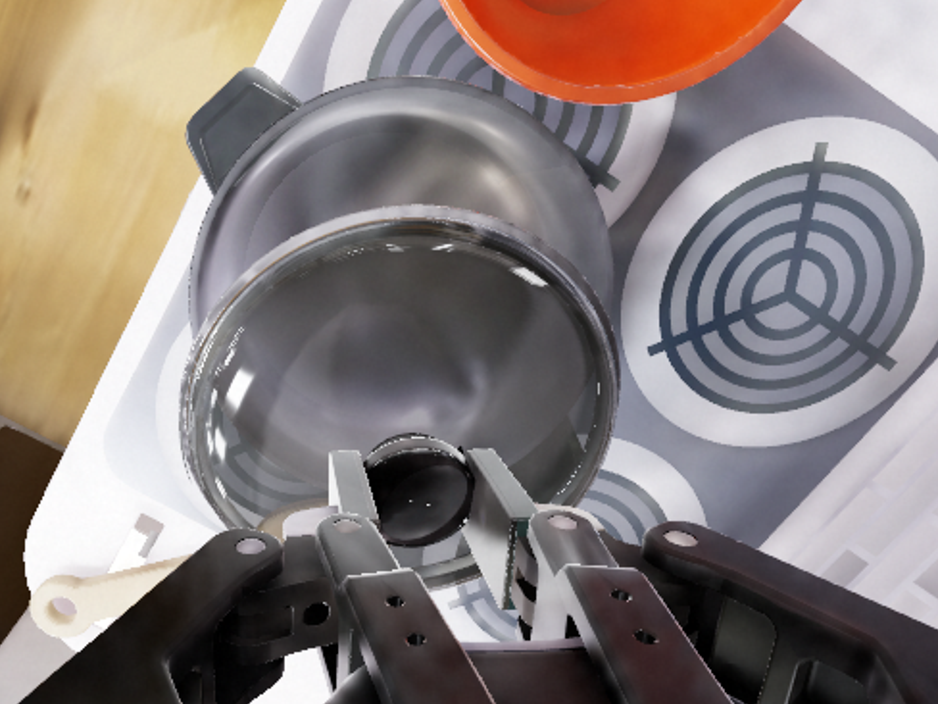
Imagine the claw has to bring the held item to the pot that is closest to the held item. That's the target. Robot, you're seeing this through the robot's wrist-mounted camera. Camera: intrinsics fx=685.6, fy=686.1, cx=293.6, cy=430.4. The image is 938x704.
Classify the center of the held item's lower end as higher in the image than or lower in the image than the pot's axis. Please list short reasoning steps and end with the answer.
Leading end at [395, 423], pot at [391, 307]
Gap along the axis ≈ 15.7 mm
Pushed straight on, it lands at [391, 406]
Its miss has a component of 98.5 px toward the bottom of the picture
Scale that way ≈ 3.31 px/mm
Offset = 98.5 / 3.31 = 29.8 mm
Final answer: lower
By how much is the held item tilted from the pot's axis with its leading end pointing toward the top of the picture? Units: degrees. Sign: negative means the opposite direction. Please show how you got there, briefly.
Leading end at [395, 423]
30 mm back along its center line: [412, 487]
If it were straight, that would be at [407, 463]
The difference has a component of 25.3 px toward the bottom of the picture
At about 3.8 px/mm, that's 25.3 / 3.8 = 6.7 mm
Its tail end leans asin(6.7 / 30) = 13° that way, so its leading end points toward the top of the picture
Final answer: 13
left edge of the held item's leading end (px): [181, 426]
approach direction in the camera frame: [0.05, -0.34, 0.94]
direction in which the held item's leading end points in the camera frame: [-0.01, -0.54, 0.84]
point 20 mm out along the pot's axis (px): [397, 320]
